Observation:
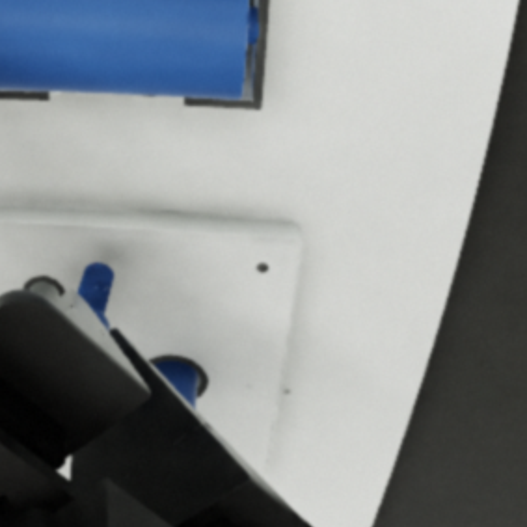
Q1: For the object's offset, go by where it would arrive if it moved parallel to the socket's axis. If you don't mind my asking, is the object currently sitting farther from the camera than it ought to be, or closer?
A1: closer

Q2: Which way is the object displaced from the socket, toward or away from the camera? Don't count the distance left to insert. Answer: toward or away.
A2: toward

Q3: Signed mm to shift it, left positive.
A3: 13 mm

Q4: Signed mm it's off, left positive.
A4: -13 mm
